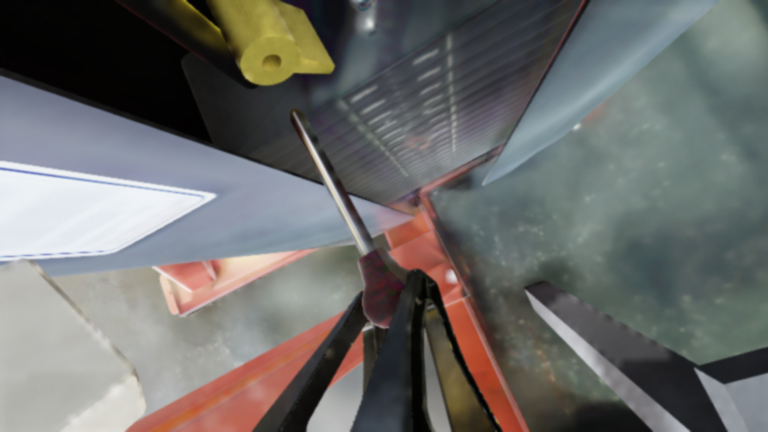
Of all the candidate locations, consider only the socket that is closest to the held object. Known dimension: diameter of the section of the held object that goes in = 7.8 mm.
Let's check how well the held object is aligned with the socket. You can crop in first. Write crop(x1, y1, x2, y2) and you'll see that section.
crop(200, 10, 350, 160)
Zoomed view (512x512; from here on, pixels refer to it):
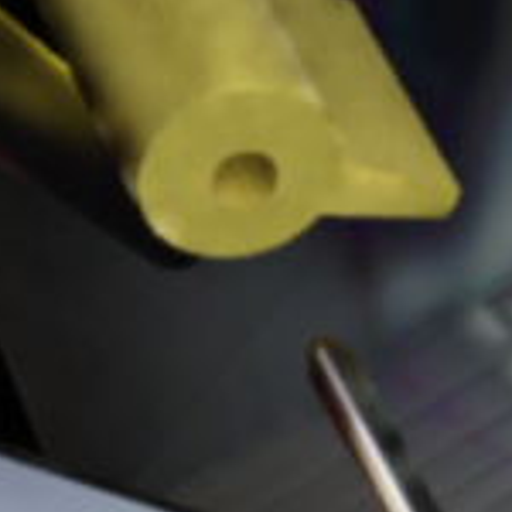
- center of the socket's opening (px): [244, 180]
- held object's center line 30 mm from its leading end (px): [400, 492]
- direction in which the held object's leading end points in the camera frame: [-0.48, -0.83, 0.28]
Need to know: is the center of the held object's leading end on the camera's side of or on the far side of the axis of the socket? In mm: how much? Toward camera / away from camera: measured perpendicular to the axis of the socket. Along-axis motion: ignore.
far side, 0.9 mm
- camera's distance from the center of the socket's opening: 19.5 cm
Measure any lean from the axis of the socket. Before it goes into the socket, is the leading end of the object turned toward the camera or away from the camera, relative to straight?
away
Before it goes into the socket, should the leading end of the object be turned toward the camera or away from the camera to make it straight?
toward
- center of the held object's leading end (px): [320, 345]
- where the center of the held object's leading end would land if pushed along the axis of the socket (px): [238, 187]
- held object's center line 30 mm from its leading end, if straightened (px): [404, 504]
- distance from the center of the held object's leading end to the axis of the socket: 1.8 mm
